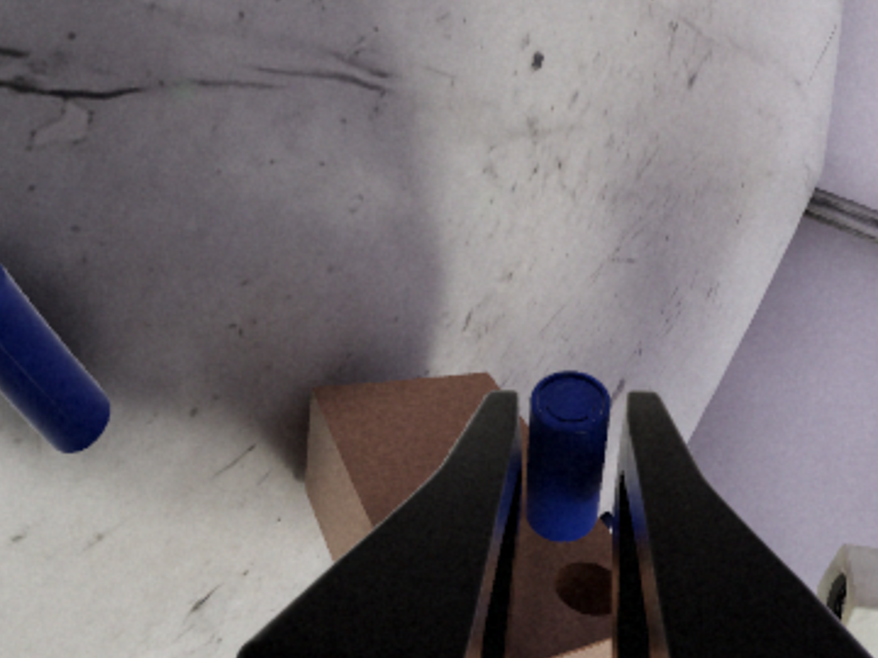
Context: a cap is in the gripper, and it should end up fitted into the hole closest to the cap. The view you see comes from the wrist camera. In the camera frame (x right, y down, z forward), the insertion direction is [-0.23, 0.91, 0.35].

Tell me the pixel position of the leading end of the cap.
[561, 511]
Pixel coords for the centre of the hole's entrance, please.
[589, 588]
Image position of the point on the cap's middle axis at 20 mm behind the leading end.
[566, 451]
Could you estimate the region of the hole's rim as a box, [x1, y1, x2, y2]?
[554, 562, 624, 615]
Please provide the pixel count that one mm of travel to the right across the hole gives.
5.0
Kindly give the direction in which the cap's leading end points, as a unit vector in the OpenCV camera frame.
[-0.04, 0.80, 0.60]
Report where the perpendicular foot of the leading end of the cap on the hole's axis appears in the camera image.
[610, 536]
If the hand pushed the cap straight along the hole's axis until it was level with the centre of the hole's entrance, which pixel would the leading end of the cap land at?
[544, 563]
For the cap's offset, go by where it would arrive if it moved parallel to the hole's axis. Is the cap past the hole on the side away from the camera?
Yes
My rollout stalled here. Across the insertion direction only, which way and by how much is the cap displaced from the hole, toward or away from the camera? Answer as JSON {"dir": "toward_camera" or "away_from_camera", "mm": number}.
{"dir": "away_from_camera", "mm": 2.3}
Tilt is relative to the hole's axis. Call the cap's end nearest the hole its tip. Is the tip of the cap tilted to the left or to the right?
The tip is tilted to the right.
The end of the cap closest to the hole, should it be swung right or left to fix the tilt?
It should be swung left.
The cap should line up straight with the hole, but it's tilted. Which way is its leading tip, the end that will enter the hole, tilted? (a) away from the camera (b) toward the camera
a
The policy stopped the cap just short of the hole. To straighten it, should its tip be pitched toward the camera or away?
Its tip should be pitched toward the camera.
